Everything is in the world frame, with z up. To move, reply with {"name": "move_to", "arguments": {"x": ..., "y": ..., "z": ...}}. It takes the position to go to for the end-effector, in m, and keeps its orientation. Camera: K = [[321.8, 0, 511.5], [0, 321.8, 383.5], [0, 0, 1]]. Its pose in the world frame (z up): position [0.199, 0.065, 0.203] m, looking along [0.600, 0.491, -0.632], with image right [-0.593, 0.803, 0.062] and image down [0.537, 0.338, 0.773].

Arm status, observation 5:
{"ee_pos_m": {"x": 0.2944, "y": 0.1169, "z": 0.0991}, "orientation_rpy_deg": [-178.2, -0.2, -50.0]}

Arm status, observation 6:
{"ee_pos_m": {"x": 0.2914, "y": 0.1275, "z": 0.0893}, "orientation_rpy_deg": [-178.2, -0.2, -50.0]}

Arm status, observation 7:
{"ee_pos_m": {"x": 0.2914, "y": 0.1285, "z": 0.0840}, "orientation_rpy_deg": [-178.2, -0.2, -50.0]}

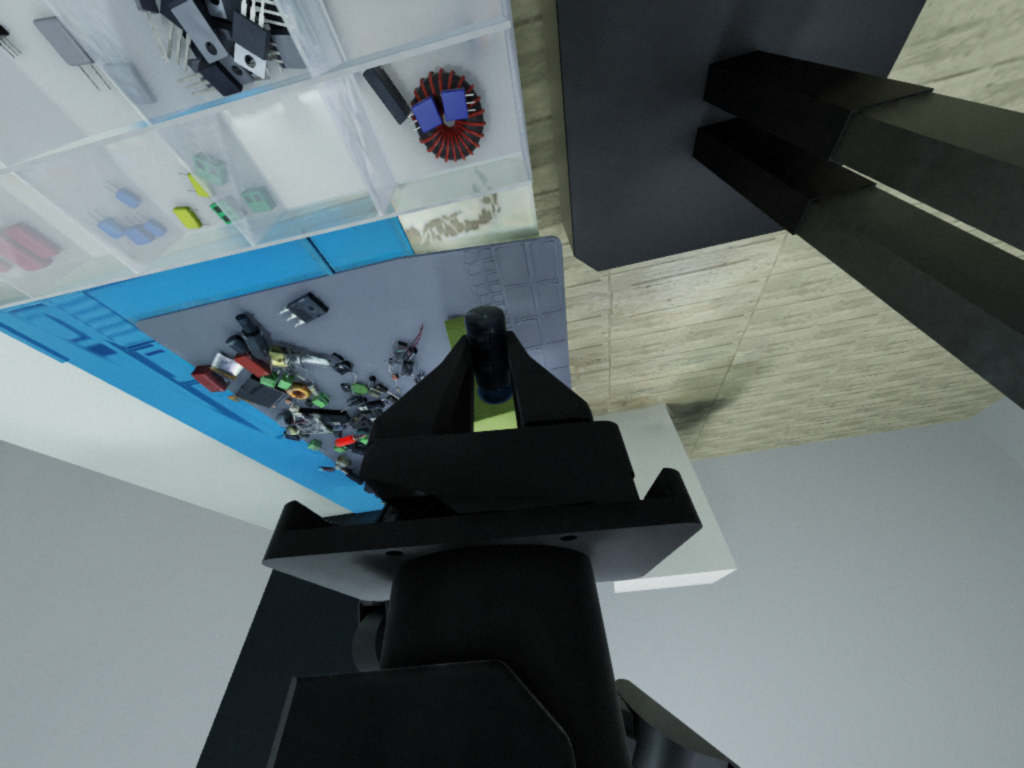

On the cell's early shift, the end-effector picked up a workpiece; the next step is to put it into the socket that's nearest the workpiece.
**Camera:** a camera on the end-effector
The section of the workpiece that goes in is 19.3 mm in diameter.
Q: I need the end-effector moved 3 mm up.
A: {"name": "move_to", "arguments": {"x": 0.2914, "y": 0.1285, "z": 0.0870}}
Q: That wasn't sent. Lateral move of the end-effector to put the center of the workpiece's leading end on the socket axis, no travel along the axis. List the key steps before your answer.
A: Now at {"x": 0.2914, "y": 0.1285, "z": 0.0840}
Move by {"x": 0.0003, "y": -0.0004, "z": -0.0107}
x: 0.2914 + 0.0003 = 0.2917
y: 0.1285 - 0.0004 = 0.1281
z: 0.0840 - 0.0107 = 0.0733
Answer: {"name": "move_to", "arguments": {"x": 0.2917, "y": 0.1281, "z": 0.0733}}
